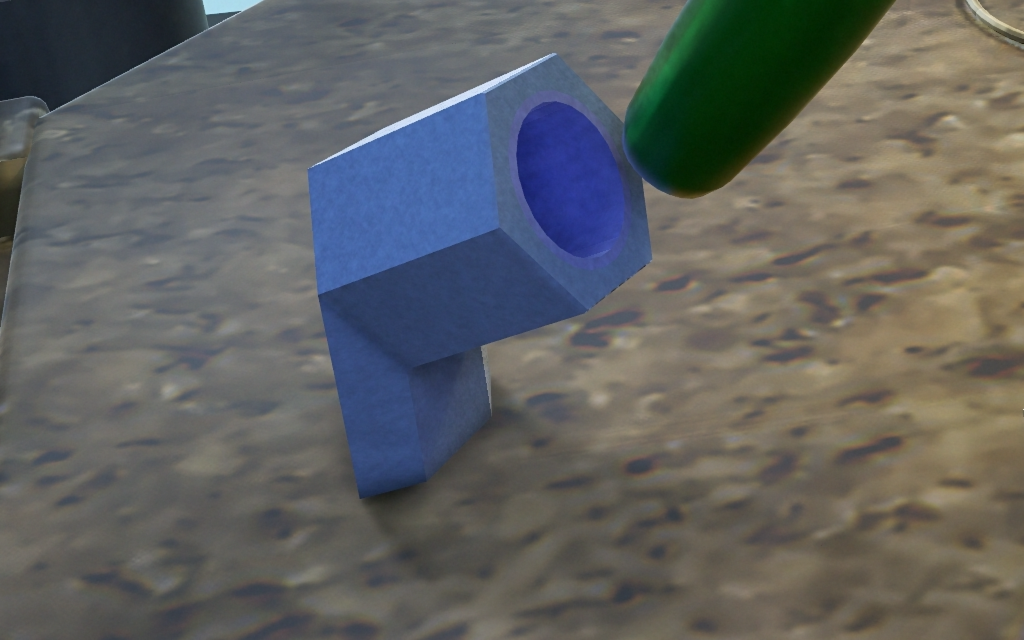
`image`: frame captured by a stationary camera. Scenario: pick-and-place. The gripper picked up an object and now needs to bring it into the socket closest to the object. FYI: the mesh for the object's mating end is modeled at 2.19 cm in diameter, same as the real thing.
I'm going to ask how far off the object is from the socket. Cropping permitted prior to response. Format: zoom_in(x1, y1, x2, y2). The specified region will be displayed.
zoom_in(370, 0, 890, 520)
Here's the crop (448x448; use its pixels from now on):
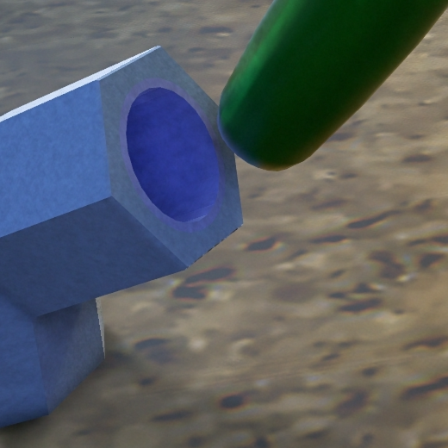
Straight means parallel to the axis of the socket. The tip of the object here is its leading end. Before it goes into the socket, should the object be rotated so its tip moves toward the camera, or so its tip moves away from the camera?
It should be rotated so its tip moves toward the camera.
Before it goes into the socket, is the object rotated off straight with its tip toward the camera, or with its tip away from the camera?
It's rotated with its tip away from the camera.
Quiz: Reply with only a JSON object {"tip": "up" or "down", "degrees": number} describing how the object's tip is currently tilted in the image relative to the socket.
{"tip": "down", "degrees": 26.0}
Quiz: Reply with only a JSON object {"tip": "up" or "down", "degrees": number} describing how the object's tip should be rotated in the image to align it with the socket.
{"tip": "up", "degrees": 26.0}
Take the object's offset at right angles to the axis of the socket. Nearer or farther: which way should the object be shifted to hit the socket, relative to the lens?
Nearer
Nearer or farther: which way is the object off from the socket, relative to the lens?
Farther
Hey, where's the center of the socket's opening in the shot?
(174, 154)
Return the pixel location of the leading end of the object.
(252, 142)
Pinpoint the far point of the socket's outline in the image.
(212, 140)
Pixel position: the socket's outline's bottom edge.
(198, 220)
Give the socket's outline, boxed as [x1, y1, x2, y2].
[125, 87, 219, 223]
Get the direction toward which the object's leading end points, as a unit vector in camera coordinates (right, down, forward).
[-0.43, 0.59, 0.69]
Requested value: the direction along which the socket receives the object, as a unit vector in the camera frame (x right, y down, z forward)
[-0.73, 0.24, 0.64]
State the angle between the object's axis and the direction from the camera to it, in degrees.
53.3 deg
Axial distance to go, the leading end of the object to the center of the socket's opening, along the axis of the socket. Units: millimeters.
7.1 mm
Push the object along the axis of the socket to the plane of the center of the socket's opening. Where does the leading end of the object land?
(221, 153)
